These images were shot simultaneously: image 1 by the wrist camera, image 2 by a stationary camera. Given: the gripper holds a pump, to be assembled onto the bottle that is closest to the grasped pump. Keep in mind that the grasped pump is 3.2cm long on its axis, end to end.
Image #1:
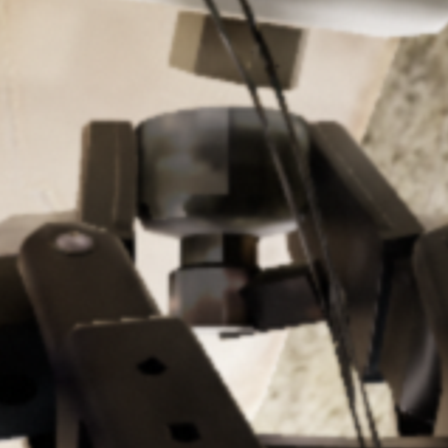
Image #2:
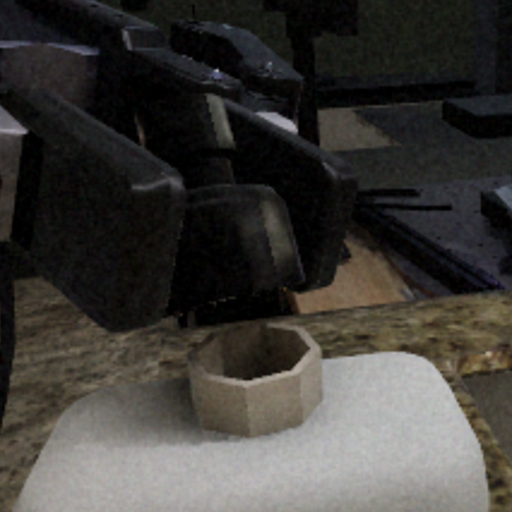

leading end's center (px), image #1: (220, 125)
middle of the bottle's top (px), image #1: (232, 76)
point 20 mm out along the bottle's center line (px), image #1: (205, 204)
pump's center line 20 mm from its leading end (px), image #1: (218, 259)
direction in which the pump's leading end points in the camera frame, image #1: [0.05, -0.97, 0.23]
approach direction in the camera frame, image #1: [0.18, -0.97, -0.17]
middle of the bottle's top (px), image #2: (253, 351)
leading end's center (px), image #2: (229, 304)
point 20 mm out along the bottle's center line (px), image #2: (241, 224)
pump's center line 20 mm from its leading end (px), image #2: (196, 174)
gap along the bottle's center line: 7 mm
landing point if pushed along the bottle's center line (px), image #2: (233, 346)
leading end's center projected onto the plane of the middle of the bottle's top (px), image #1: (229, 78)
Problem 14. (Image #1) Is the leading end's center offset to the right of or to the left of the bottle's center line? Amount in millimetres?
0 mm
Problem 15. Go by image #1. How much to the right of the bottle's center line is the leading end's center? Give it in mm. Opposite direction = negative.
0
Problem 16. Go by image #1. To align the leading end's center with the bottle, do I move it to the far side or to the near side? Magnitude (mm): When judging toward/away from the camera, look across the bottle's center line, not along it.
4 mm to the far side
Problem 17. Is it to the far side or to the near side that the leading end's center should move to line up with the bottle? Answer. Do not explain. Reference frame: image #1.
far side
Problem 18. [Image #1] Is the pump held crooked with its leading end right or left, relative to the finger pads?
right
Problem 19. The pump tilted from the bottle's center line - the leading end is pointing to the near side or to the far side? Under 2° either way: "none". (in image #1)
far side
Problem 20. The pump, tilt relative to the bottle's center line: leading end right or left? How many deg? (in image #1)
11° left
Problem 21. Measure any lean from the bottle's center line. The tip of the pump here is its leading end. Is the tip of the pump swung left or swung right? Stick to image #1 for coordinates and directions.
It's swung left.
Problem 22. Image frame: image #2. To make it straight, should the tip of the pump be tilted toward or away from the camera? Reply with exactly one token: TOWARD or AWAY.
AWAY
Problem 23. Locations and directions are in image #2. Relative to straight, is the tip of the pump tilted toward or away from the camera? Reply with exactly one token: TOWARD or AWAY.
TOWARD
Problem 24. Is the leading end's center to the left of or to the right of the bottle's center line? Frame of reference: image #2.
left
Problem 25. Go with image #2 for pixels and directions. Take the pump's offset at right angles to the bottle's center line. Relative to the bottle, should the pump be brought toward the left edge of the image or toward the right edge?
It should be brought toward the right edge.
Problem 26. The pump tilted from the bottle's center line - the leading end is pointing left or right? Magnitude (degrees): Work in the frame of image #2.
8° right
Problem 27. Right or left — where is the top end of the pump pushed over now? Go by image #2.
It is pushed over to the left.
